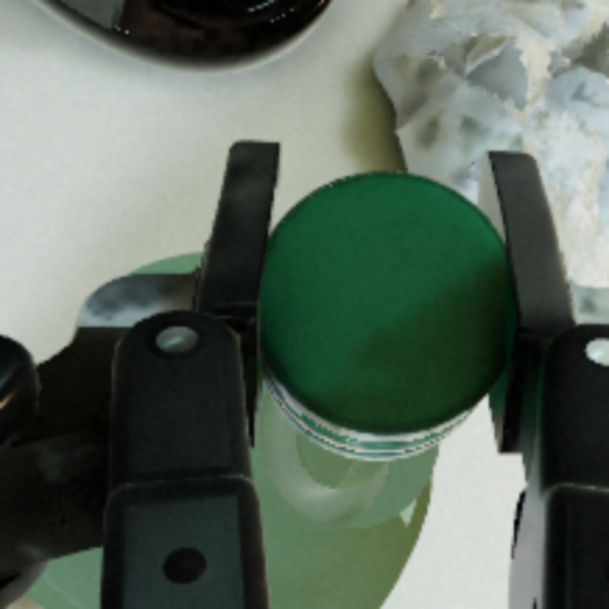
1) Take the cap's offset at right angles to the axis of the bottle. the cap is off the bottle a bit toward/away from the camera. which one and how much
away, 5.8 mm

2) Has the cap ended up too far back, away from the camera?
Yes

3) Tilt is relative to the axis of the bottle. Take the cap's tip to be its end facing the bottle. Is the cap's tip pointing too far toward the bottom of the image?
Yes

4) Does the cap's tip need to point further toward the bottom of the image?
No

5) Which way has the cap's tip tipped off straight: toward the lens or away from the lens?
Away from the lens, by 13°.

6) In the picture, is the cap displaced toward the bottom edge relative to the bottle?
No
